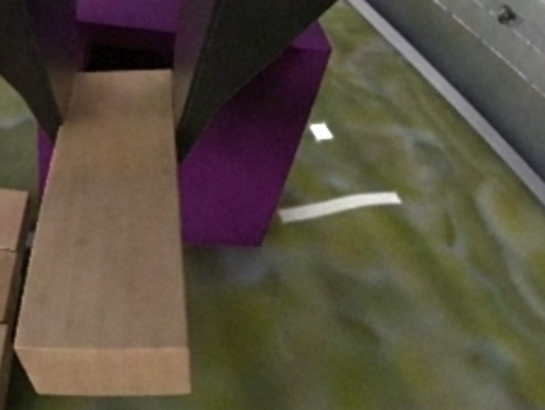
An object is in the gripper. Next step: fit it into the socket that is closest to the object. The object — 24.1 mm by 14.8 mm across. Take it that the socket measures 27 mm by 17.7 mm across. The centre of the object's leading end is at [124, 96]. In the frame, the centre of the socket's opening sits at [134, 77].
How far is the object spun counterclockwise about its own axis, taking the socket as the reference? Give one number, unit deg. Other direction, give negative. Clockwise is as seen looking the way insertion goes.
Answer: 10
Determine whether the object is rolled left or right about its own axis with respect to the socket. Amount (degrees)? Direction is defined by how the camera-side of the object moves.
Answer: left, 10 degrees
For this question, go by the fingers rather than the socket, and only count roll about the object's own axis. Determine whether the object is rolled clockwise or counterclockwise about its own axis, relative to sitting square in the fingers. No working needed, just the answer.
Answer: counterclockwise
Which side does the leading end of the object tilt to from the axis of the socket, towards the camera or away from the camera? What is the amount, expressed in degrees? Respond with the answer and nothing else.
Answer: away, 4 degrees
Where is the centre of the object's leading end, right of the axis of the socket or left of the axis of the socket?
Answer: left
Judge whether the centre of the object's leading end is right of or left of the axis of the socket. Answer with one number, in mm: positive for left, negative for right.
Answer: 2.2
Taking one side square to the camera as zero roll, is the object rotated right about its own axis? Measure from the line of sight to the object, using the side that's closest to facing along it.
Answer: no
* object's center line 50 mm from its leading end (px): [112, 252]
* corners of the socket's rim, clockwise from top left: [84, 42], [191, 55], [181, 109], [81, 98]
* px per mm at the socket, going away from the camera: 3.2
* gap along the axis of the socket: 7.7 mm
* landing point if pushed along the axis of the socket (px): [126, 78]
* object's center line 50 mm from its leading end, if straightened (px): [111, 263]
